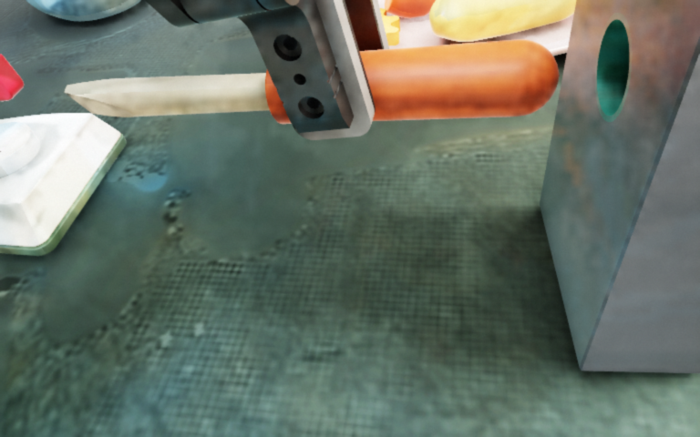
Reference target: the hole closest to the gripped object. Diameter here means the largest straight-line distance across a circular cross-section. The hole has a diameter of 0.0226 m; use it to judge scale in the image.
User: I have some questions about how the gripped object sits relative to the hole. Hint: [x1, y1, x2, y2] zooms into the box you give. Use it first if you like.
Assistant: [300, 0, 660, 360]
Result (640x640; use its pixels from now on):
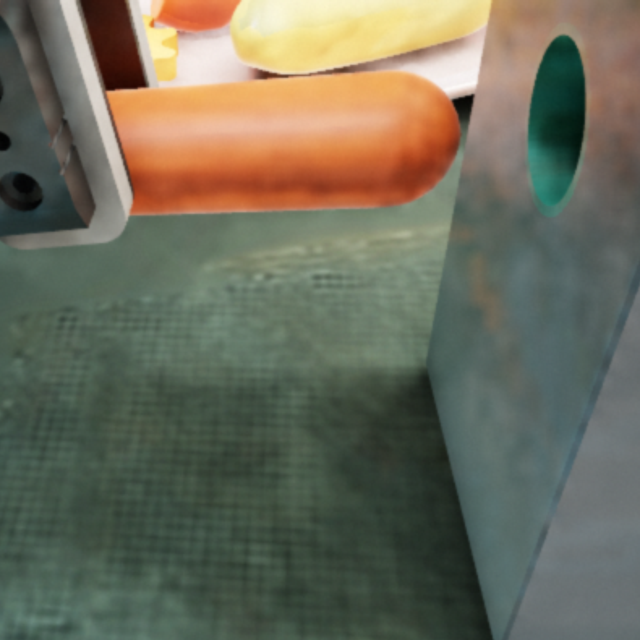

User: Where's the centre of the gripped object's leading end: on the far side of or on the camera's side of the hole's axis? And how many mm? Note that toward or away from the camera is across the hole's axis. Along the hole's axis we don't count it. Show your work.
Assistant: Leading end at (460, 136), hole at (554, 122)
Gap along the axis ≈ 11.9 mm
Pushed straight in, it lands at (550, 131)
Its miss has a component of 3.0 px away from the camera
Scale that way ≈ 2.49 px/mm
Offset = 3.0 / 2.49 = 1.2 mm
=> Far side, 1.2 mm

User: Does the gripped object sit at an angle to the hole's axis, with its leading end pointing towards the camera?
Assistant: Yes

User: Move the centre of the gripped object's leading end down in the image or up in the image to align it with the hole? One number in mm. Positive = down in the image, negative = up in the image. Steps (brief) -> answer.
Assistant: Leading end at (460, 136), hole at (554, 122)
Gap along the axis ≈ 11.9 mm
Pushed straight in, it lands at (550, 131)
Its miss has a component of 8.3 px down in the image
Scale that way ≈ 7.54 px/mm
Offset = 8.3 / 7.54 = 1.1 mm
=> -1.1

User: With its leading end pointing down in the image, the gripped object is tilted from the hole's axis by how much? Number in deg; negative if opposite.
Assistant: 1
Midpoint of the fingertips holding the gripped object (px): (74, 146)
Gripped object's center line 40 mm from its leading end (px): (181, 150)
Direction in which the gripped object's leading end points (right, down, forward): [0.95, 0.03, -0.30]
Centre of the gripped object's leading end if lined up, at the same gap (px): (463, 128)
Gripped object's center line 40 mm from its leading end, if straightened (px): (175, 153)
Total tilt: 9°
